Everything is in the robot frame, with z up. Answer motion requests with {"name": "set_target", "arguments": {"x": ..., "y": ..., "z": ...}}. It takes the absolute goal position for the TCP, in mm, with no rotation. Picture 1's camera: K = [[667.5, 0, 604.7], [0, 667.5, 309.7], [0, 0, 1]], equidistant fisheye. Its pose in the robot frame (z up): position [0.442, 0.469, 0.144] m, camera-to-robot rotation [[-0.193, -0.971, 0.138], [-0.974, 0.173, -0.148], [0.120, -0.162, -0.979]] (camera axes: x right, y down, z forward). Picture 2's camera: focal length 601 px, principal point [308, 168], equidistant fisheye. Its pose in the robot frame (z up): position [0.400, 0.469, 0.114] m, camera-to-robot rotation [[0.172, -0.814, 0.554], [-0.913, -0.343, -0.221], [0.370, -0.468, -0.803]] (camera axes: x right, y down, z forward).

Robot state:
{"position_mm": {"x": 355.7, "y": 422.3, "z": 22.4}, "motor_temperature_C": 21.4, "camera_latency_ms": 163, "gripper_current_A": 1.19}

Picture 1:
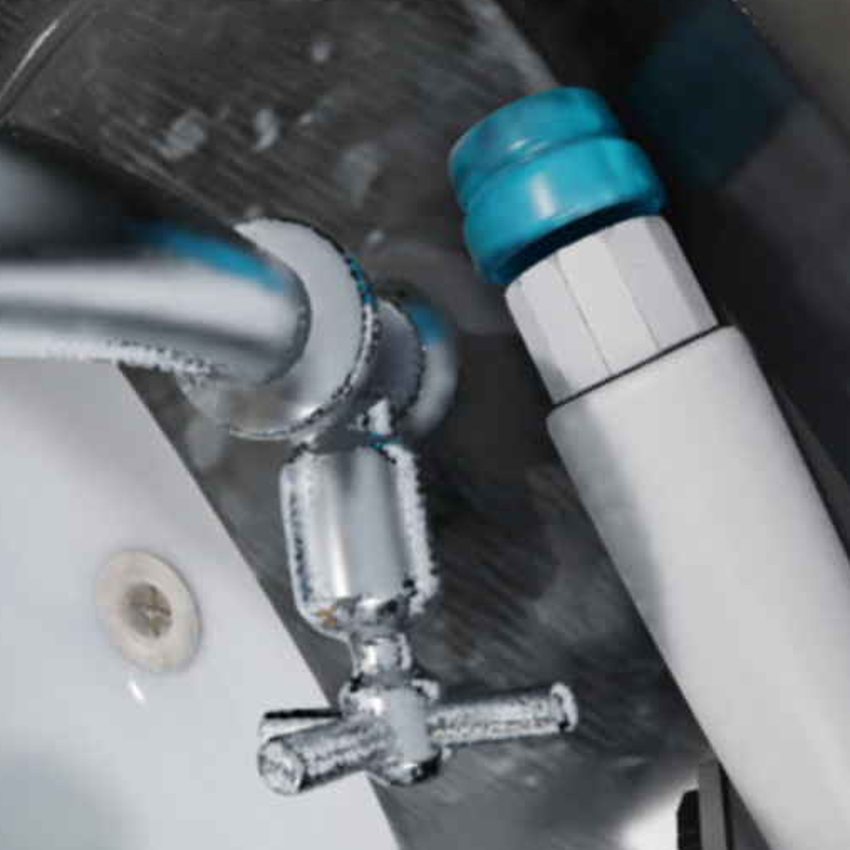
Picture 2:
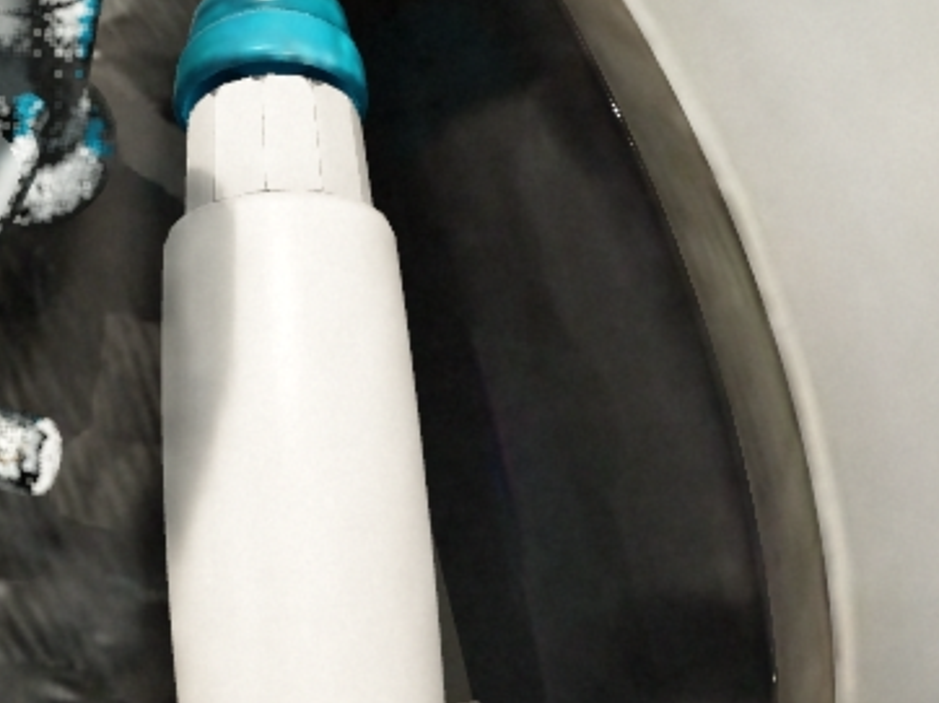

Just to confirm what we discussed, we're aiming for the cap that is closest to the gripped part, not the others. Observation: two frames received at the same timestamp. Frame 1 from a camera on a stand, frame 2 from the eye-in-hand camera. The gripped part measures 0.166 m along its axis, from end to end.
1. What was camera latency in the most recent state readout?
163 ms
